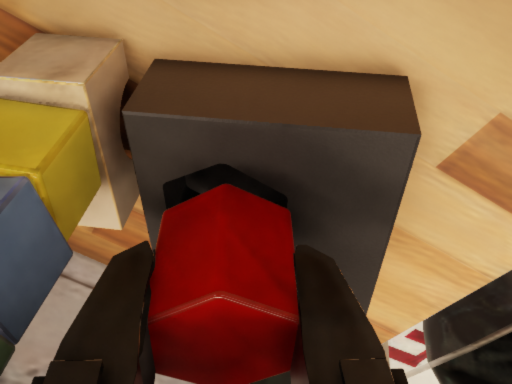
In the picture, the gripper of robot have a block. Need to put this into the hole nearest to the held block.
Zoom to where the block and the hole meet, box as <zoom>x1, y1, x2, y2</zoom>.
<zoom>70, 70, 340, 340</zoom>
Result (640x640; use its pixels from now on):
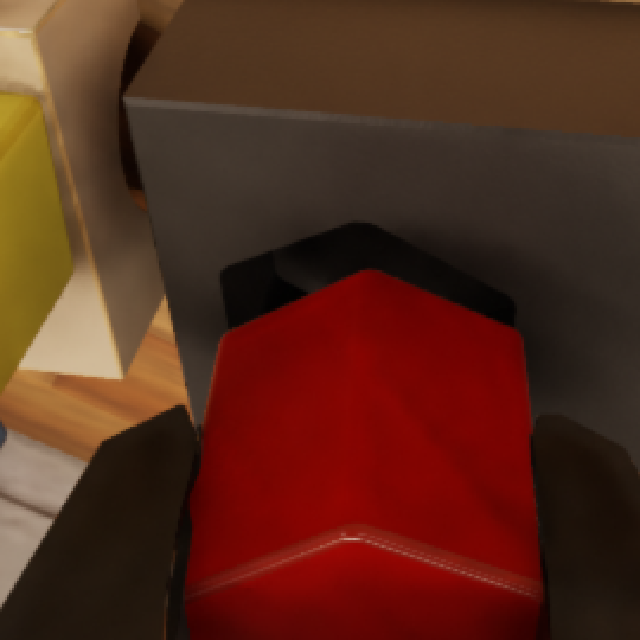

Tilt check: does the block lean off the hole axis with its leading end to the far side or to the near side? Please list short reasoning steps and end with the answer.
If it were straight, the block would be seen about 49° from end-on
It's seen about 45° from end-on
Its back end leans 49 - 45 = 4° to the near side, so its leading end points to the far side
So: Far side

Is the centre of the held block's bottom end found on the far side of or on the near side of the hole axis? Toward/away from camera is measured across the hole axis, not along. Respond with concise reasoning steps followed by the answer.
Leading end at (374, 391), hole at (368, 345)
Gap along the axis ≈ 9.0 mm
Pushed straight in, it lands at (385, 343)
Its miss has a component of 5.8 px to the near side
Scale that way ≈ 5.03 px/mm
Offset = 5.8 / 5.03 = 1.2 mm
So: Near side

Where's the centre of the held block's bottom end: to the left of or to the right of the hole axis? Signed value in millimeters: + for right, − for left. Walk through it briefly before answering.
Leading end at (374, 391), hole at (368, 345)
Gap along the axis ≈ 9.0 mm
Pushed straight in, it lands at (385, 343)
Its miss has a component of 15.9 px right
Scale that way ≈ 7.28 px/mm
Offset = 15.9 / 7.28 = 2.2 mm
So: 2.2
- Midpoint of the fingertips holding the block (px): (365, 478)
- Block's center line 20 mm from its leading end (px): (374, 513)
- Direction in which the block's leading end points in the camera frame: [-0.05, -0.64, 0.77]
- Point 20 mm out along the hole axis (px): (340, 458)
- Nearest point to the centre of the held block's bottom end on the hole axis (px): (356, 393)
